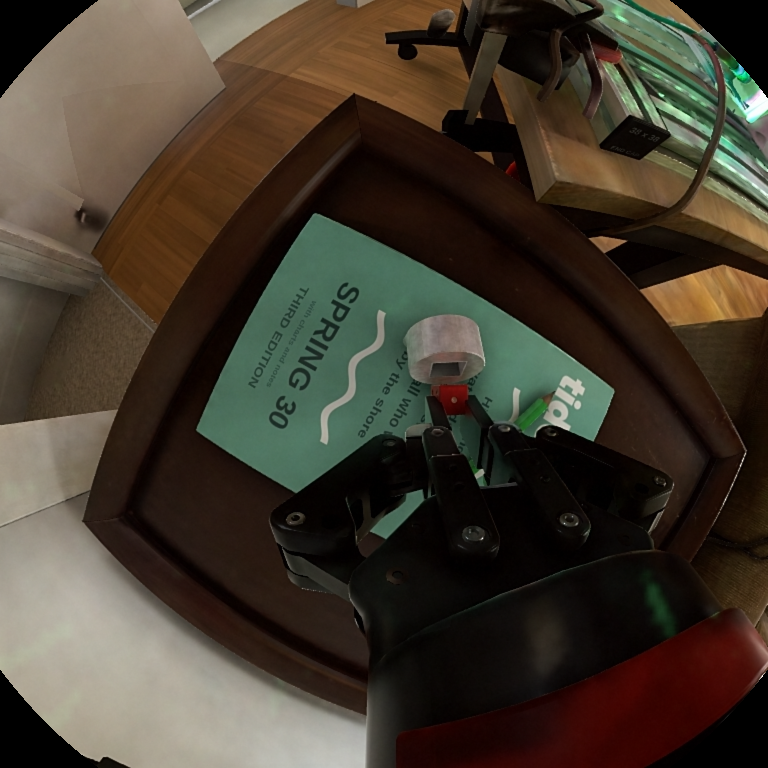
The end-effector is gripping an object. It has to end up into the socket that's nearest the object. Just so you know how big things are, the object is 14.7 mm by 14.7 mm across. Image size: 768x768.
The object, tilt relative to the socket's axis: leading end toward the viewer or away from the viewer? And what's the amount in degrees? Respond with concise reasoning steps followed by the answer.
Leading end at (448, 384)
10 mm back along its center line: (449, 404)
If it were straight, that would be at (451, 403)
The difference has a component of 2.3 px away from the viewer
At about 0.63 px/mm, that's 2.3 / 0.63 = 3.7 mm
Its rear end leans asin(3.7 / 10) = 22° that way, so its leading end points toward the viewer
Final answer: 22 degrees toward
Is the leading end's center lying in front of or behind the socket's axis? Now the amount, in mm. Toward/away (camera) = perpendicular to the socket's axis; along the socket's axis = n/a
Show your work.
Leading end at (448, 384), socket at (447, 369)
Gap along the axis ≈ 4.3 mm
Pushed straight in, it lands at (447, 377)
Its miss has a component of 7.3 px away from the viewer
Scale that way ≈ 0.81 px/mm
Offset = 7.3 / 0.81 = 9.0 mm
Final answer: 9.0 mm behind
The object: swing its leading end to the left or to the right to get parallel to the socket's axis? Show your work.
Leading end at (448, 384)
10 mm back along its center line: (449, 404)
If it were straight, that would be at (451, 403)
The difference has a component of 1.9 px to the left
At about 2.0 px/mm, that's 1.9 / 2.0 = 1.0 mm
Its rear end leans asin(1.0 / 10) = 6° that way, so its leading end points to the right
Final answer: left
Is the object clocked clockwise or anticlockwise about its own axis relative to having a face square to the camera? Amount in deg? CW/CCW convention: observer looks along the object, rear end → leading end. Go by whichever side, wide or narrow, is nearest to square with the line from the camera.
20 degrees clockwise
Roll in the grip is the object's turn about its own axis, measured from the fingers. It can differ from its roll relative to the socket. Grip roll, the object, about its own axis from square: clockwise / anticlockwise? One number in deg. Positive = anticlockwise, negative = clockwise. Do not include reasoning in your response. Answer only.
-10
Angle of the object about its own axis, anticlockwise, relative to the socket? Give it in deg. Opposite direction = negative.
-10
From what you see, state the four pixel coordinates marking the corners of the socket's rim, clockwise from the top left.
(432, 363), (466, 361), (460, 375), (429, 377)
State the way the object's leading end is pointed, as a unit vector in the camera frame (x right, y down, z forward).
[-0.03, -1.00, 0.01]
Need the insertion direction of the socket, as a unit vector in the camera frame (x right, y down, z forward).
[-0.04, -0.92, 0.39]
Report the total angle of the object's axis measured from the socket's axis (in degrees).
22
